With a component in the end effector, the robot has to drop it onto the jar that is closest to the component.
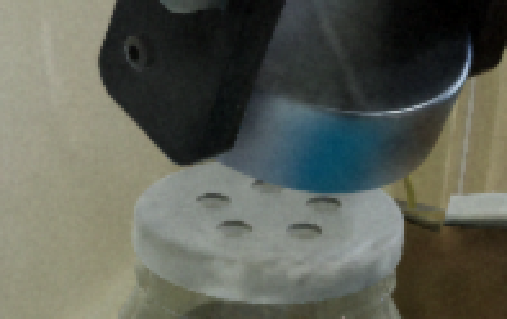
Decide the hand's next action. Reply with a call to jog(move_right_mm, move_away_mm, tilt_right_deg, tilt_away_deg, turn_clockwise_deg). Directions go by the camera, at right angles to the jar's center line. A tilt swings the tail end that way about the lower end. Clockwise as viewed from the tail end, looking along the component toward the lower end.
jog(-1.1, -1.9, -15, 16, 0)

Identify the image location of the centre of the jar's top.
(268, 209)

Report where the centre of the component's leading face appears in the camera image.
(285, 85)

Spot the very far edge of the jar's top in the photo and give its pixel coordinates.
(272, 155)

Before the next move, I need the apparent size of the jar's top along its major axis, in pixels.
270 px

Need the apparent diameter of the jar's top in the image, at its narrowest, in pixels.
111 px

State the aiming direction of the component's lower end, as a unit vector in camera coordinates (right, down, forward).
[-0.21, 0.63, 0.75]

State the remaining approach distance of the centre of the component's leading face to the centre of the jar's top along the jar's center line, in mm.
18.0 mm

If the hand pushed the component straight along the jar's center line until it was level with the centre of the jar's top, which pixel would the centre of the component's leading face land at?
(277, 204)
